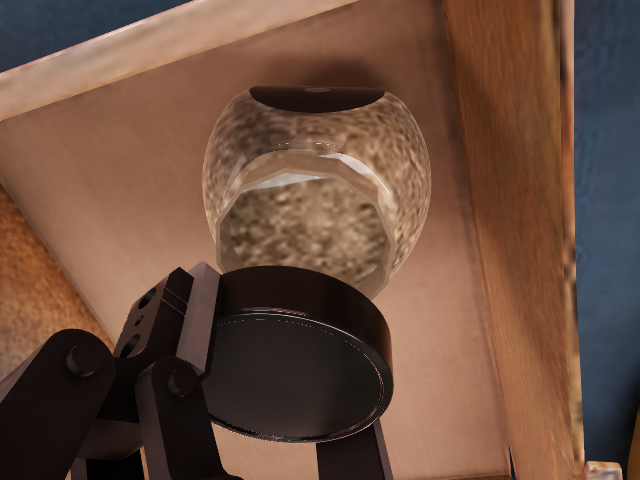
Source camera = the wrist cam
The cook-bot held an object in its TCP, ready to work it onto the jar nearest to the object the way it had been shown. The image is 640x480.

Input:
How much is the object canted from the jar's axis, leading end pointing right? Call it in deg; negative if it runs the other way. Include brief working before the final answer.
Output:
Leading end at (286,341)
10 mm back along its center line: (281,368)
If it were straight, that would be at (281,365)
The difference has a component of 1.2 px right
At about 3.38 px/mm, that's 1.2 / 3.38 = 0.4 mm
Its tail end leans asin(0.4 / 10) = 2° that way, so its leading end points left
Answer: -2
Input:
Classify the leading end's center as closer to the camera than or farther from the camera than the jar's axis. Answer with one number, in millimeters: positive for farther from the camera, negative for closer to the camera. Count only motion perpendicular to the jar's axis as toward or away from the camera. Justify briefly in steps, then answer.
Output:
Leading end at (286,341), jar at (303,254)
Gap along the axis ≈ 16.7 mm
Pushed straight on, it lands at (293,308)
Its miss has a component of 54.6 px farther from the camera
Scale that way ≈ 2.44 px/mm
Offset = 54.6 / 2.44 = 22.4 mm
Answer: 22.4
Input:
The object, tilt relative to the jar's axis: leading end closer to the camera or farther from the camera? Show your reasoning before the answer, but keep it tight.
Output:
If it were straight, the object would be seen about 43° from end-on
It's seen about 53° from end-on
Its tail end leans 53 - 43 = 10° farther from the camera, so its leading end points closer to the camera
Answer: Closer
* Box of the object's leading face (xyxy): [182, 264, 391, 399]
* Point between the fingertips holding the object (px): (274,351)
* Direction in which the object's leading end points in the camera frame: [0.08, -0.63, 0.77]
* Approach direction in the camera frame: [0.08, -0.50, 0.86]
